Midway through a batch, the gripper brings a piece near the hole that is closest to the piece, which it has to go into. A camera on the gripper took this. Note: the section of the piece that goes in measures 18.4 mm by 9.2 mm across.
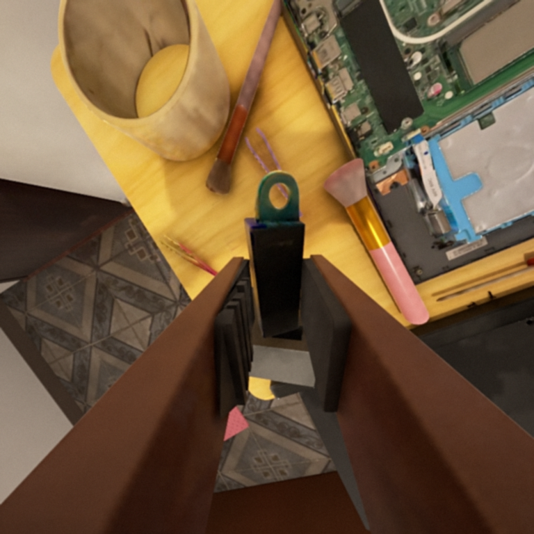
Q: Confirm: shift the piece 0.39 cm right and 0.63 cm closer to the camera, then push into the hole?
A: Not yet. That move goes the wrong way. Turn the piece 26 degrees clockwise, as seen from its tail end. Shift the piece 0.39 cm right and 0.63 cm farther from the camera. Then push it straight in.
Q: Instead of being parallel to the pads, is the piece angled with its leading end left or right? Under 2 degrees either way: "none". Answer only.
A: none
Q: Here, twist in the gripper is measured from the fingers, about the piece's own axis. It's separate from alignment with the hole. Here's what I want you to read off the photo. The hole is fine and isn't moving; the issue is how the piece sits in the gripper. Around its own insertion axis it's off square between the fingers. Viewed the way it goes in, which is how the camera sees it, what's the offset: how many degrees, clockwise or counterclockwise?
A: 18 degrees counterclockwise
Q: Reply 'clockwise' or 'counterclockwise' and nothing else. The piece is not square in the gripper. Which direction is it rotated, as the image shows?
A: counterclockwise
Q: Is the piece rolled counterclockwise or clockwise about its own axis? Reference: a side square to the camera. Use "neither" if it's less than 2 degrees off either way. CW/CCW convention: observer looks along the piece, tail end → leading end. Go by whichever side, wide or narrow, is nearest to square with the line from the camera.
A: Counterclockwise
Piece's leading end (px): [278, 326]
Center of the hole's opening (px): [285, 331]
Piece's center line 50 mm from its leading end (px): [276, 231]
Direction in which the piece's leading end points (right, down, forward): [0.05, 0.83, 0.55]
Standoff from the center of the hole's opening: 1.22 cm
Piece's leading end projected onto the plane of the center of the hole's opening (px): [278, 341]
